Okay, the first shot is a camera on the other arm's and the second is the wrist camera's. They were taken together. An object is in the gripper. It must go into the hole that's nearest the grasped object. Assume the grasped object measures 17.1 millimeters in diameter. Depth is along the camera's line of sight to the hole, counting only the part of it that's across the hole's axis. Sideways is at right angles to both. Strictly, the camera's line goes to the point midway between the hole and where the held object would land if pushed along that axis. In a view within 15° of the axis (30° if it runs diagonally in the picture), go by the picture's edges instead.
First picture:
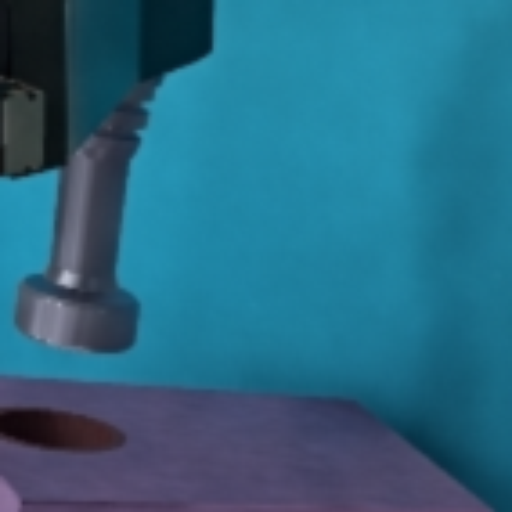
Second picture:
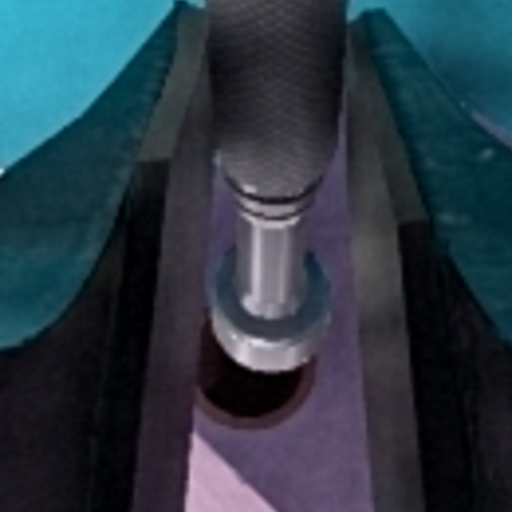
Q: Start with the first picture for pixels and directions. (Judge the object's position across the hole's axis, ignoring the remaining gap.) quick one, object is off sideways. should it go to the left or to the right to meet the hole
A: to the left

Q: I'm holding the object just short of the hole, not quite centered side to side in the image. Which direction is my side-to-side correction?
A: Leftward.

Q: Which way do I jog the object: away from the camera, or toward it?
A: away
